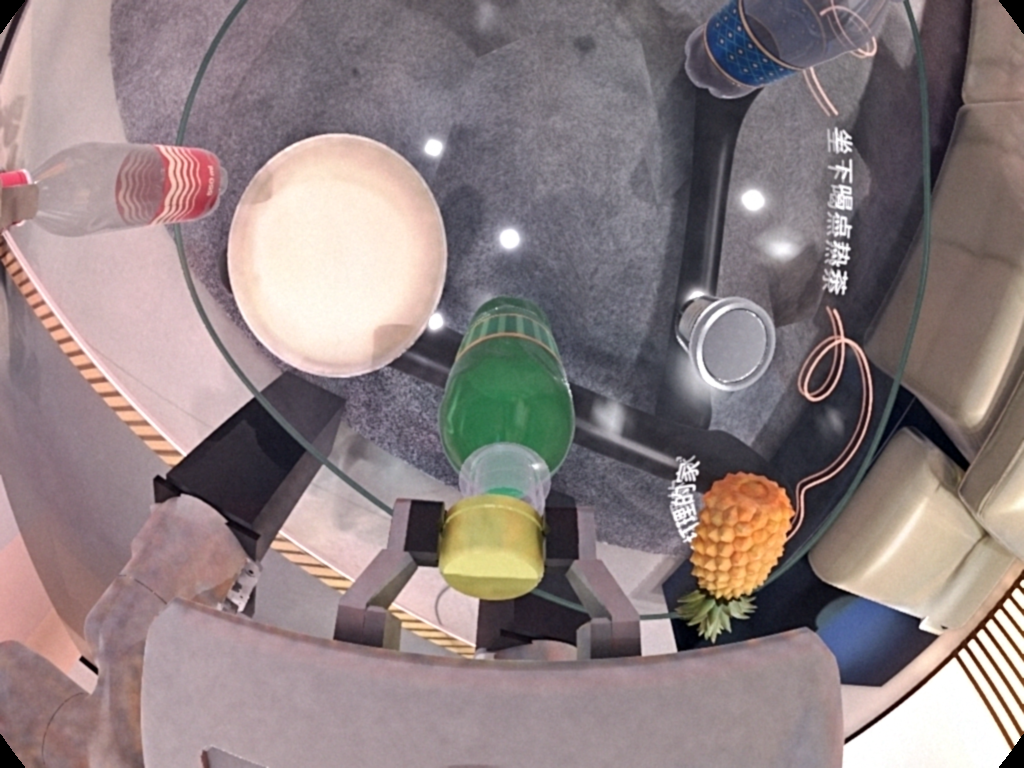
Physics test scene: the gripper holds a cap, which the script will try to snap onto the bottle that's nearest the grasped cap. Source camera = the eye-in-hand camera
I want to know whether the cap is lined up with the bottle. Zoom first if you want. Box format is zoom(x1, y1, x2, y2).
zoom(410, 460, 570, 620)
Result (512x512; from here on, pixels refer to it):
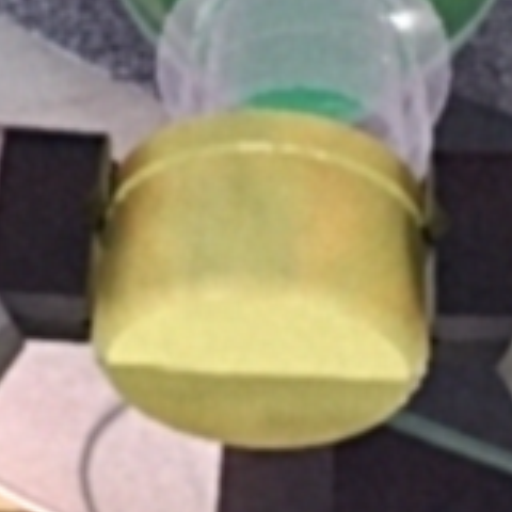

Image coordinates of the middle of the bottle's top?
[300, 172]

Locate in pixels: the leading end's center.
[267, 212]

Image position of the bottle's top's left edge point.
[174, 165]

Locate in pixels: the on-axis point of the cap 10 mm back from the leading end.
[262, 296]

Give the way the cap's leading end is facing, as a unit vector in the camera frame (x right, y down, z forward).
[0.02, -0.56, 0.83]

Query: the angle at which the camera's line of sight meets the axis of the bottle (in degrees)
40

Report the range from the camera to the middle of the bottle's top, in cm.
14.1 cm

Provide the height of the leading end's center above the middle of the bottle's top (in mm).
6.2

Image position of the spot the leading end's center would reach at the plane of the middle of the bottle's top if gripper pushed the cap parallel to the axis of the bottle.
[269, 173]

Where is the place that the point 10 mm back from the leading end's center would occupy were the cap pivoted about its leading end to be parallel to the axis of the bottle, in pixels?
[263, 282]

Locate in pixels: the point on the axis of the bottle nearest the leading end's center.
[299, 211]

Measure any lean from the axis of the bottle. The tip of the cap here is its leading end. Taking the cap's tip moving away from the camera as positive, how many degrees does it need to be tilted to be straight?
12°

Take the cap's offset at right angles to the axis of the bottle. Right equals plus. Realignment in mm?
3.1 mm

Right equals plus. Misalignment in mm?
-3.1 mm

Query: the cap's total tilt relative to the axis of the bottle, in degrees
12
